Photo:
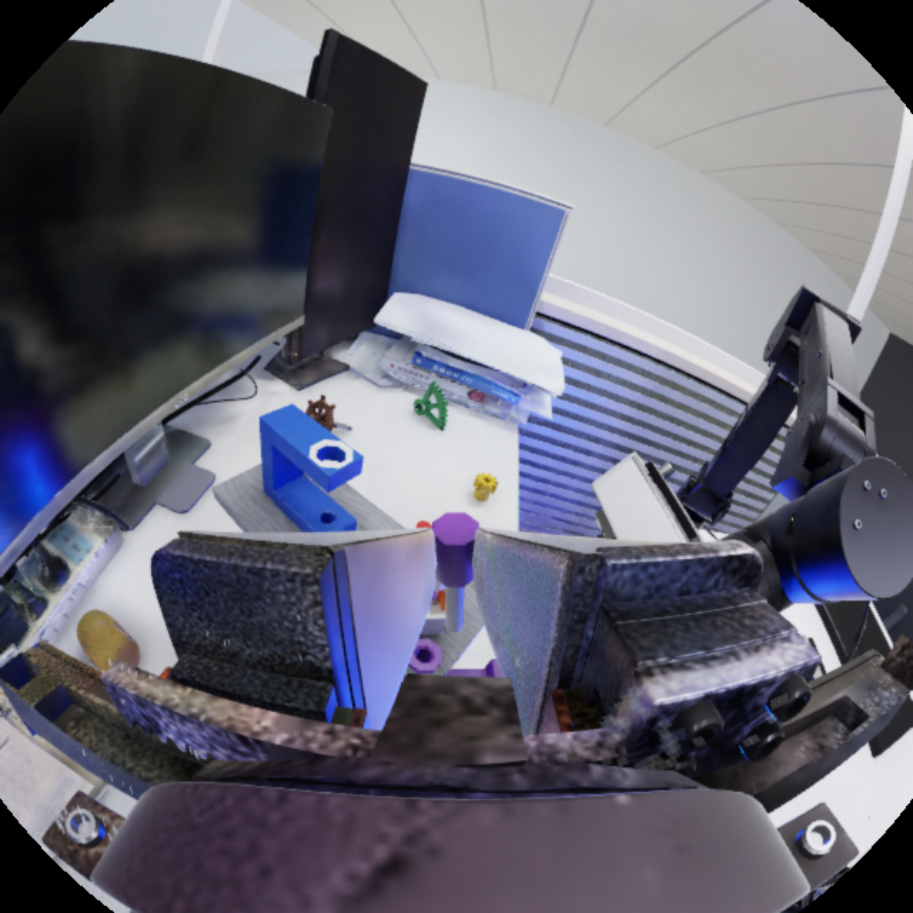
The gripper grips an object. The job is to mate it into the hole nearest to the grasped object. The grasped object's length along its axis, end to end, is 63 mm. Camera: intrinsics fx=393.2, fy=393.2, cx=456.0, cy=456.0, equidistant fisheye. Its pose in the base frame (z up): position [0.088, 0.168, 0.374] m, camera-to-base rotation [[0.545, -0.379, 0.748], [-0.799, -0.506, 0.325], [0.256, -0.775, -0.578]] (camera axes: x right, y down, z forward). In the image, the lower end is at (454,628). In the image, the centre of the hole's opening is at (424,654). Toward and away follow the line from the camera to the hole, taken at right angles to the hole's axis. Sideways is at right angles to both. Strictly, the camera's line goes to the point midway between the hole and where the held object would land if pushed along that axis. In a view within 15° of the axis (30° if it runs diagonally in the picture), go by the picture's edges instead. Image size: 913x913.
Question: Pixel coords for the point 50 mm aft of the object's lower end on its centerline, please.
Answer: (455,555)

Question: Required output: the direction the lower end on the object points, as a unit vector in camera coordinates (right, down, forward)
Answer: [-0.01, 0.80, 0.61]

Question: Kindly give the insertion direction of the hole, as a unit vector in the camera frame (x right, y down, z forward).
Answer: [-0.26, 0.77, 0.58]

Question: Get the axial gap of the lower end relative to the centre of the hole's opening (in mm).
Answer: 37.3 mm

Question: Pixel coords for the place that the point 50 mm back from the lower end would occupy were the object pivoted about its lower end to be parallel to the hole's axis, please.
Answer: (493,557)

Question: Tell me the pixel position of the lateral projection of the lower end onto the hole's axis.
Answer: (441,619)

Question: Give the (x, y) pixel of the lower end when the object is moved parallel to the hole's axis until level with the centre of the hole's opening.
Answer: (434,662)

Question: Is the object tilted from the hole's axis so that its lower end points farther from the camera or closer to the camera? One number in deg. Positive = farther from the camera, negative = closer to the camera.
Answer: 6.1

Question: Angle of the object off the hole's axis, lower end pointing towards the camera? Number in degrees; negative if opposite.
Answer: -6.1

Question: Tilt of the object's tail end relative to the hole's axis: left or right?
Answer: Left

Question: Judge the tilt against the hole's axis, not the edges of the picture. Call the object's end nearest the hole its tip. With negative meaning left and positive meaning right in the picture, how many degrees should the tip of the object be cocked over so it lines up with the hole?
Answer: -12.8°

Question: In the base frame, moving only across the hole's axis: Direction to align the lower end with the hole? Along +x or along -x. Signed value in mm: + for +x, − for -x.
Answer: 0.0

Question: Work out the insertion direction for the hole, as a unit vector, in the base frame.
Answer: [0.00, 0.00, -1.00]

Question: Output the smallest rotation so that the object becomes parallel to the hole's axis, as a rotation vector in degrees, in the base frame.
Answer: [11, 8, 0]

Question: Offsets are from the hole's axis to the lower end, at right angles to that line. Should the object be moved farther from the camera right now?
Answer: Yes

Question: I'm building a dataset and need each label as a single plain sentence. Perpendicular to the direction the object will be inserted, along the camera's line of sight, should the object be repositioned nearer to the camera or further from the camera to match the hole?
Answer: It should be repositioned further from the camera.
